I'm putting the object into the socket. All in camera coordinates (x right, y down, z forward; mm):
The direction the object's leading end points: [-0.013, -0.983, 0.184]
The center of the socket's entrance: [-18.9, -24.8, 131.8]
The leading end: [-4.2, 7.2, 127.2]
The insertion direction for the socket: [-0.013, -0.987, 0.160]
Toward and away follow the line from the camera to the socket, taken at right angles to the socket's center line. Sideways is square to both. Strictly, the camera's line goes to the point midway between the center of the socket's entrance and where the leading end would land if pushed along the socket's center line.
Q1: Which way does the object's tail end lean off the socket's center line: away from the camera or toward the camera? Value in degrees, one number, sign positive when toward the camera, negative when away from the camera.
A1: 1
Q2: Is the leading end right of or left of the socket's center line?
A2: right
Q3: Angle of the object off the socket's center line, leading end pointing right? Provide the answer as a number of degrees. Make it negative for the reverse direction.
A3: 0
